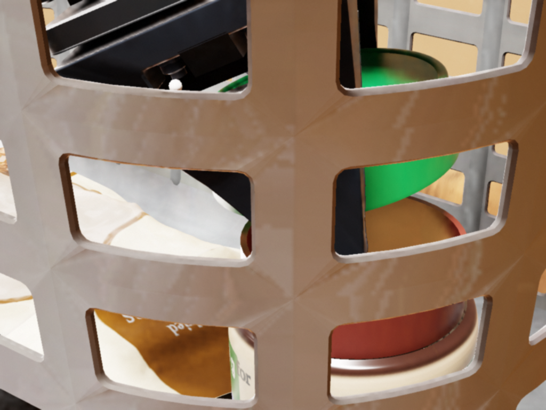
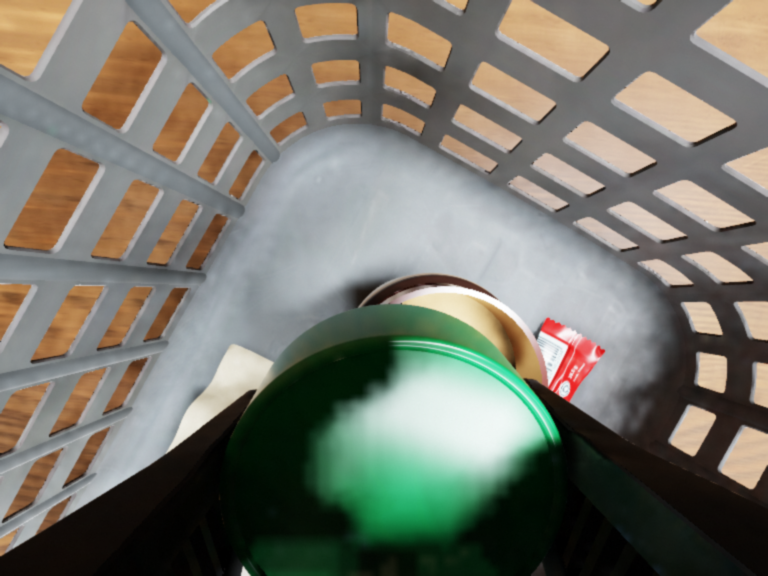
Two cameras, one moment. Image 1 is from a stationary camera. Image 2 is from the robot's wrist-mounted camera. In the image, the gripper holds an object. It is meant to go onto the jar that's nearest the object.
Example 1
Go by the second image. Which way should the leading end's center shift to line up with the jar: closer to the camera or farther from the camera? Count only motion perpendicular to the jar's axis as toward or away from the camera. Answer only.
Closer
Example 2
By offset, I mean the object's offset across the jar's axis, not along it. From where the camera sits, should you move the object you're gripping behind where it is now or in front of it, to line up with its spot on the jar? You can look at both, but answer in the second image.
In front
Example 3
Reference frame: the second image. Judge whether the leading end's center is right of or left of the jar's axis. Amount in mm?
17.1 mm left
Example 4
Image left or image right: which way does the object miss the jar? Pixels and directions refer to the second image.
Image left
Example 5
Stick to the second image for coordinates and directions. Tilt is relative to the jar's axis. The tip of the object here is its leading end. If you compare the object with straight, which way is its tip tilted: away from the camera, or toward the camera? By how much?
Toward the camera, 9.9 degrees
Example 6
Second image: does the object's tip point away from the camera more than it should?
no
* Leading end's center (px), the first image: (334, 163)
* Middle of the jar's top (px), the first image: (353, 236)
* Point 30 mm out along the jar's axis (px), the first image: (354, 129)
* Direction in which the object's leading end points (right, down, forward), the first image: [0.20, 0.89, 0.41]
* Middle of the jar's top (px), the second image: (445, 390)
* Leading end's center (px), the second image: (390, 436)
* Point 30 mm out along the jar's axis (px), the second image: (473, 438)
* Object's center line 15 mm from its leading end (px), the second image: (394, 481)
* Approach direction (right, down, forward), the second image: [-0.02, -0.03, 1.00]
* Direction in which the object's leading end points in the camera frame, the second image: [-0.03, -0.21, 0.98]
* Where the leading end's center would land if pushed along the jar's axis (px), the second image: (389, 414)
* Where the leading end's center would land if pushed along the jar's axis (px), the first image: (334, 208)
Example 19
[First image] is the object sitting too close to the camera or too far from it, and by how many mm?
too far from the camera, 16.4 mm
